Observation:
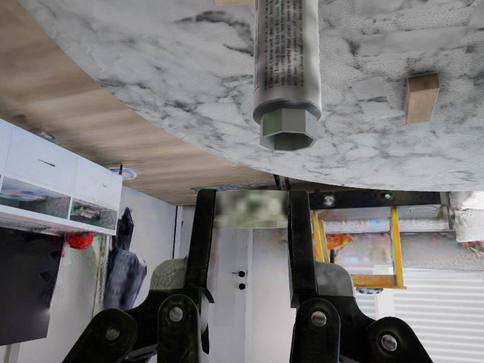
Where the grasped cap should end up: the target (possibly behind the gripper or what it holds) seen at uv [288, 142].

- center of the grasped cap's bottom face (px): (251, 192)
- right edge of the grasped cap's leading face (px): (290, 192)
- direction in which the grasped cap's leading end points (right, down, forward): [0.00, -1.00, 0.09]
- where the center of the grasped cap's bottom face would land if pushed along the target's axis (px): (253, 135)
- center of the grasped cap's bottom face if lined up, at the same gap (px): (288, 196)
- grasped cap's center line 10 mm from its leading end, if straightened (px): (251, 218)
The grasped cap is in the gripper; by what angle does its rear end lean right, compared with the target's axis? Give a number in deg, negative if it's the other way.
1
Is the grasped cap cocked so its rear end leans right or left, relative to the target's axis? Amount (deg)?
right, 1°
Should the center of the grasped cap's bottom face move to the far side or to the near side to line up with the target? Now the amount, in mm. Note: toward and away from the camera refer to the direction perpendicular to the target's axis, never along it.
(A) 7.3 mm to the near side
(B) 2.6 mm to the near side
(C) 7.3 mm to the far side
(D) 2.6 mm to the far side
C
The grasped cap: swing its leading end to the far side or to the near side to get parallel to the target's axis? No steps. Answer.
far side
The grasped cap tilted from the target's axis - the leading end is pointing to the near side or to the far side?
near side
